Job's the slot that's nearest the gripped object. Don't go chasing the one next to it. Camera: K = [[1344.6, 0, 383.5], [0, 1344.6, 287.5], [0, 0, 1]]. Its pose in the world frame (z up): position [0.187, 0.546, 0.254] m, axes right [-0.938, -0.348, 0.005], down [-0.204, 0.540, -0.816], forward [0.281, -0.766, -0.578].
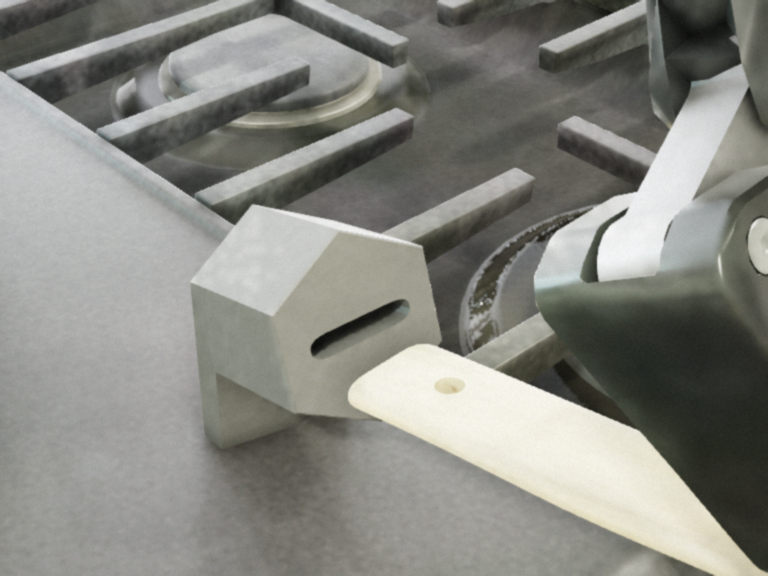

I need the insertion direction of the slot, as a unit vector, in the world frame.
[0.80, -0.52, -0.30]
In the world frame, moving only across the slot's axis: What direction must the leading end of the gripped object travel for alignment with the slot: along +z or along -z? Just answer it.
+z
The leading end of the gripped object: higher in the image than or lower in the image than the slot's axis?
lower
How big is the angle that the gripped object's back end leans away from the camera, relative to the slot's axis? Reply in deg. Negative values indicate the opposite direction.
14
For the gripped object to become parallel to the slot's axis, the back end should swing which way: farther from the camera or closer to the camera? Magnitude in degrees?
closer, 14°
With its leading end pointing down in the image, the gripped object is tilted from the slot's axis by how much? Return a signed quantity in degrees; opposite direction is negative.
0
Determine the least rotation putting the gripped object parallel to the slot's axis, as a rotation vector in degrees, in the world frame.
[2, 9, -10]
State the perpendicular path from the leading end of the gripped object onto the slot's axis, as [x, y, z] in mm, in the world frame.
[-1.0, -4.4, 4.9]
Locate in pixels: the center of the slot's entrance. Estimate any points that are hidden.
[361, 328]
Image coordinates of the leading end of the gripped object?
[384, 371]
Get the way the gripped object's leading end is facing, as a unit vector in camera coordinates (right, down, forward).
[-0.73, -0.27, 0.63]
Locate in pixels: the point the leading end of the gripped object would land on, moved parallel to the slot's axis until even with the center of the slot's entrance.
[350, 356]
